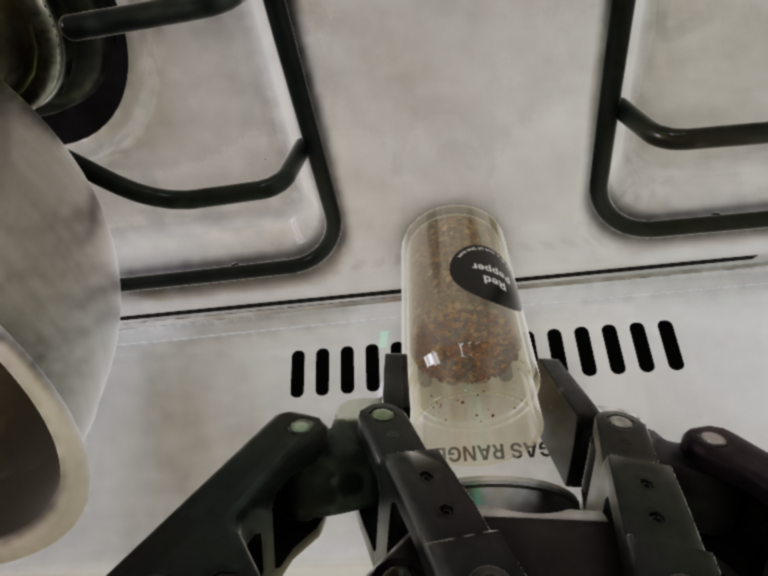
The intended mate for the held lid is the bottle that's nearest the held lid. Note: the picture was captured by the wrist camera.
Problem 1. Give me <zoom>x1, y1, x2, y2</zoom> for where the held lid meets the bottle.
<zoom>340, 296, 620, 576</zoom>
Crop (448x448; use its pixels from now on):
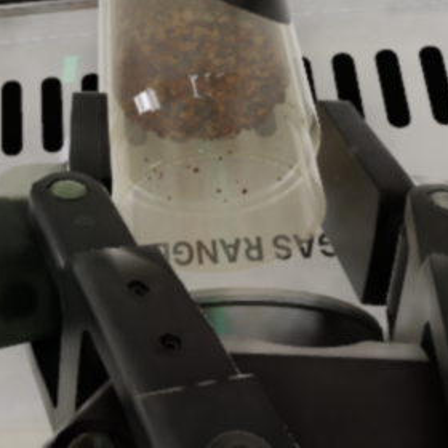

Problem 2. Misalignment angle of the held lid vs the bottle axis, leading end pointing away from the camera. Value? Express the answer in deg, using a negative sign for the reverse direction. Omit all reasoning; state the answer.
-9

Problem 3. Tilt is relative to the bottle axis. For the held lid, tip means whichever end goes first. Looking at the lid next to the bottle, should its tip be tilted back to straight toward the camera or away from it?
Its tip should be tilted back away from the camera.

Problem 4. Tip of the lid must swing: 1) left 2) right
1

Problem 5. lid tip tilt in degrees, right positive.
2
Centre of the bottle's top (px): [217, 217]
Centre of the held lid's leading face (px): [233, 338]
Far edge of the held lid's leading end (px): [239, 379]
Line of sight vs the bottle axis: 56°
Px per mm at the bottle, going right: 5.5
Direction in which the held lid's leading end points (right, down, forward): [0.03, -0.76, 0.65]
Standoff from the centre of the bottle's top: 22.9 mm
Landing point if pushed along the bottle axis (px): [218, 217]
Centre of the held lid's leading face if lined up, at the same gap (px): [232, 338]
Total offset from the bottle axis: 0.2 mm
